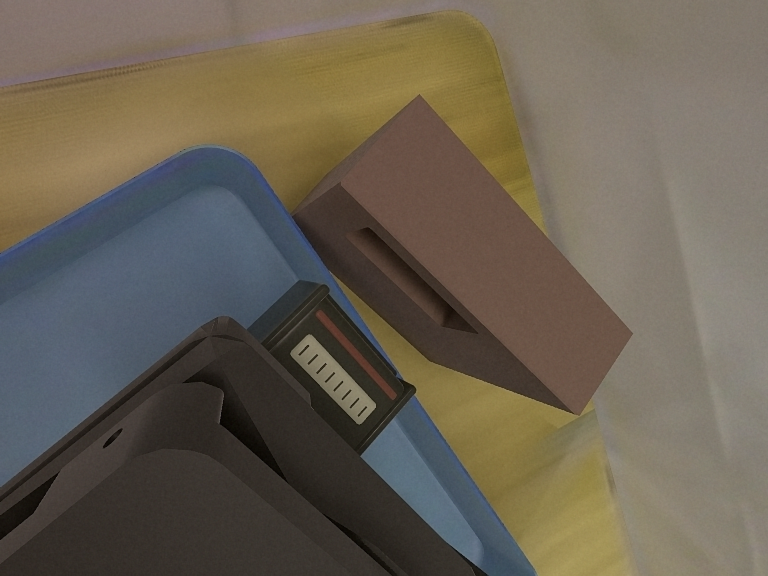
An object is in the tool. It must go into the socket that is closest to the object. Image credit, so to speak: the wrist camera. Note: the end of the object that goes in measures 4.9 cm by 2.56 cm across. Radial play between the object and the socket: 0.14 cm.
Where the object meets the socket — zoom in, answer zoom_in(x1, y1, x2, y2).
zoom_in(230, 180, 550, 500)
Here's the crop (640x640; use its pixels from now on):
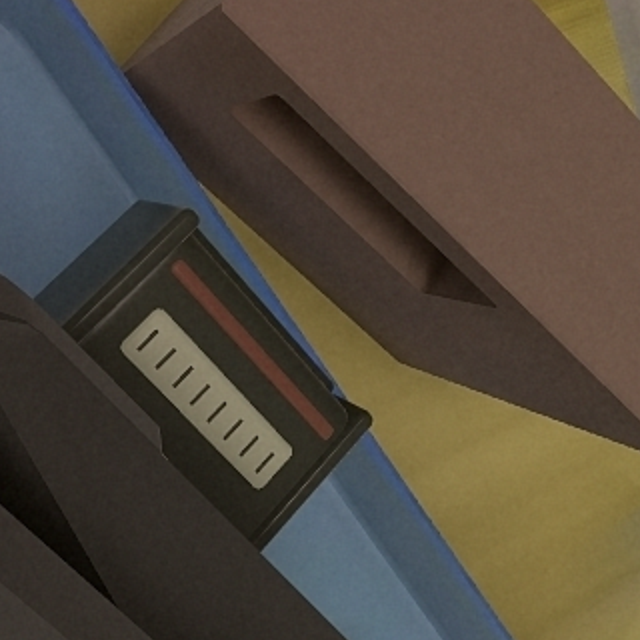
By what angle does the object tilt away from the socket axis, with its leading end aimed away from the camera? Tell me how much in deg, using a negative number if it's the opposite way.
4
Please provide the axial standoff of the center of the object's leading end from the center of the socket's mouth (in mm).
23.4
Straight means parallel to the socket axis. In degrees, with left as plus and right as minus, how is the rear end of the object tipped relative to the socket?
+5°
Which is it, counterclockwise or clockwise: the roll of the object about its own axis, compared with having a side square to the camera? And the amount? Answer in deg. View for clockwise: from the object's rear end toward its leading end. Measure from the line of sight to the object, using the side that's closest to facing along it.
24° clockwise
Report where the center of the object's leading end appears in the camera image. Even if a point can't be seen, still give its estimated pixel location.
(262, 302)
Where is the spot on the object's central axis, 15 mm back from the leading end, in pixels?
(199, 367)
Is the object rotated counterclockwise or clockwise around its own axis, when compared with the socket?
Clockwise
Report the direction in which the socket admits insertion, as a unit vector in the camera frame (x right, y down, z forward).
[0.62, -0.76, 0.22]
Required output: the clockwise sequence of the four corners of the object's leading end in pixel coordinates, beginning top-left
(146, 193), (197, 201), (381, 415), (312, 381)
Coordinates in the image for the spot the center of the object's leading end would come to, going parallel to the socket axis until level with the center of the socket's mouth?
(347, 197)
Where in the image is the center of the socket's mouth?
(358, 205)
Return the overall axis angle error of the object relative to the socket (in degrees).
6
